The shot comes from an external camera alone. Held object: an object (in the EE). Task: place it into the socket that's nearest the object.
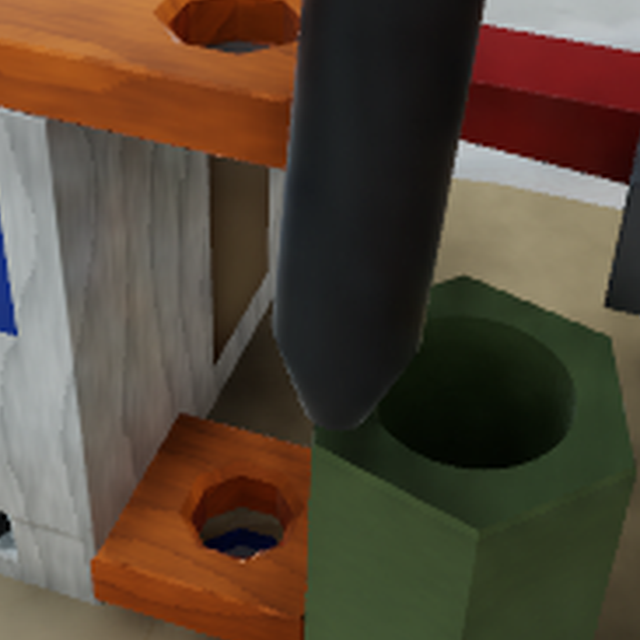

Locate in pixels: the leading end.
[335, 408]
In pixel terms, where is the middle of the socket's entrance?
[470, 387]
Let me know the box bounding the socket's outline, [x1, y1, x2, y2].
[365, 316, 576, 470]
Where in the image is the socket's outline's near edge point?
[467, 469]
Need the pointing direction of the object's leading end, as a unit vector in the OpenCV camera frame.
[-0.10, 0.82, 0.57]
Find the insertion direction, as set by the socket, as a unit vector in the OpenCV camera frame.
[-0.04, 0.82, 0.57]
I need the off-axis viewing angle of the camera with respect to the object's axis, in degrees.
44°
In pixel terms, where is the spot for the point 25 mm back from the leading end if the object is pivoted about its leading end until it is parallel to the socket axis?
[353, 66]
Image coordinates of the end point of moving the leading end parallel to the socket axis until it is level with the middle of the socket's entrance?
[334, 427]
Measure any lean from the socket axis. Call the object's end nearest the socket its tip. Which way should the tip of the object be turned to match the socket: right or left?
Right
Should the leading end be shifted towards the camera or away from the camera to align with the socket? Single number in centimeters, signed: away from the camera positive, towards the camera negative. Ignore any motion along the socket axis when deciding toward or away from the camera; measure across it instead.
0.48
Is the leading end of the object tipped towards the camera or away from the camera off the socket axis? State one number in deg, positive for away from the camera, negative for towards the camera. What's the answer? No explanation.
0
